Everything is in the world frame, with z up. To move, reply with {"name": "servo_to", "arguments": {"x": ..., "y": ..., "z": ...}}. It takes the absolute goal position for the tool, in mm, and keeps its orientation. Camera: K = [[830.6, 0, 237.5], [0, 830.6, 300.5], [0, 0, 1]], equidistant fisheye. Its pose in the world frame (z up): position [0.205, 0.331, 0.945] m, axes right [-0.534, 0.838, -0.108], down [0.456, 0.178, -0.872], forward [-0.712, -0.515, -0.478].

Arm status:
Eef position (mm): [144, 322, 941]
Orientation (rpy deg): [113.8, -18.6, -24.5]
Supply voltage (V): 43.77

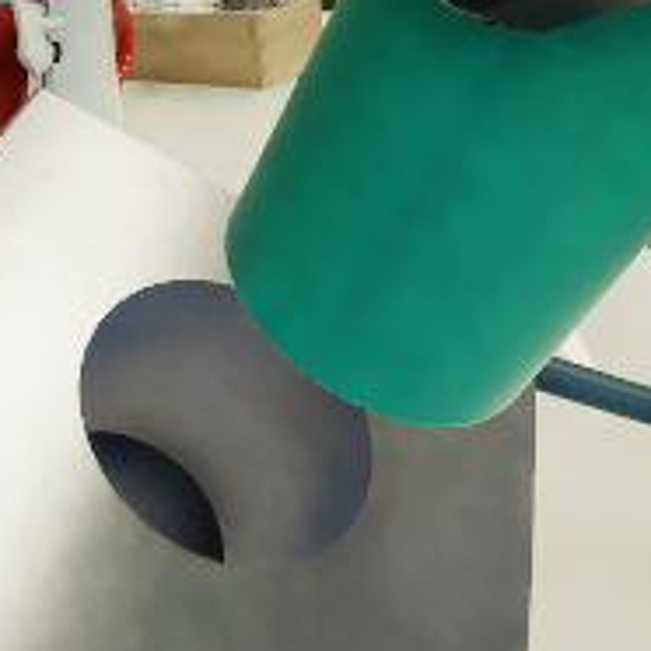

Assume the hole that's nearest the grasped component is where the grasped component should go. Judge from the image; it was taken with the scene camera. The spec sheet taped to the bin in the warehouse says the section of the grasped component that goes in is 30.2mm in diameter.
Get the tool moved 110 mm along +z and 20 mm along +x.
{"name": "servo_to", "arguments": {"x": 164, "y": 322, "z": 1051}}
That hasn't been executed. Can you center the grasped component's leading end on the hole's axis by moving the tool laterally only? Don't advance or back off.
{"name": "servo_to", "arguments": {"x": 149, "y": 320, "z": 942}}
